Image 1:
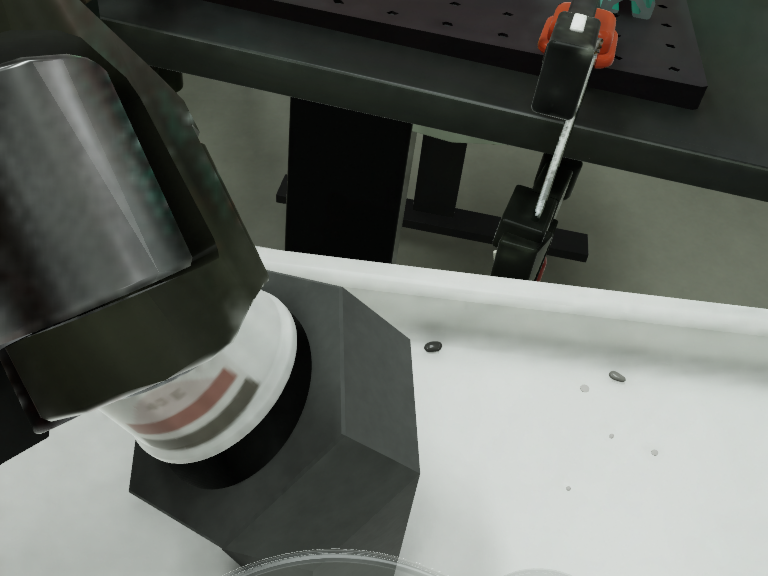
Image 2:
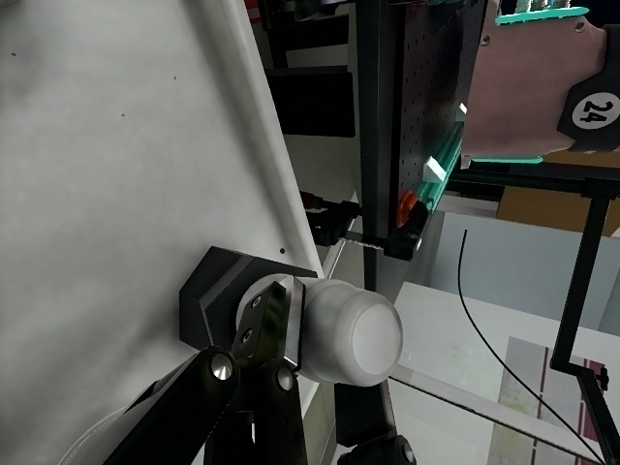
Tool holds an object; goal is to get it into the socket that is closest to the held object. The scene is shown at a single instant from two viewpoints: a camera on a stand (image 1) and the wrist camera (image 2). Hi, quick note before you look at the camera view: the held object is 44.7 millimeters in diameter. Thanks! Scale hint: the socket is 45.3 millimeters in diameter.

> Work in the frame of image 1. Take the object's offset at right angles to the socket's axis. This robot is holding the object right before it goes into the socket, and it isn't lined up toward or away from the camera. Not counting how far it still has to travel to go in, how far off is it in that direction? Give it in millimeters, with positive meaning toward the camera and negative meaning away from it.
-2.7 mm

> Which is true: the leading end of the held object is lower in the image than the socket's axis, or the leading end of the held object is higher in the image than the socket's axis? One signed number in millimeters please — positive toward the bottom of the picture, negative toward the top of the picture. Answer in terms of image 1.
-1.6

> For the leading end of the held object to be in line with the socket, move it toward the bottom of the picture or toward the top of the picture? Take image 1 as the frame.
down

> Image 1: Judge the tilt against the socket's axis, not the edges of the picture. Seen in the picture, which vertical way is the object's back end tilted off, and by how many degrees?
Up, 10°

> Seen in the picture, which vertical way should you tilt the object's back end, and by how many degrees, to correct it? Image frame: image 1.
Down, 10°
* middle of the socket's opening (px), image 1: [231, 390]
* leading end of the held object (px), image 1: [216, 375]
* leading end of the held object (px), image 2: [277, 317]
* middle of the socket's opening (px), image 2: [273, 322]
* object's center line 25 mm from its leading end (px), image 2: [303, 323]
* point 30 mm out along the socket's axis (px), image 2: [293, 337]
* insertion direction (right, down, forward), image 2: [-0.40, 0.05, 0.92]
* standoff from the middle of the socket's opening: 3.9 mm
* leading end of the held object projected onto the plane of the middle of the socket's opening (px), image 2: [275, 316]
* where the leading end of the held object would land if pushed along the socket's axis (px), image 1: [228, 380]
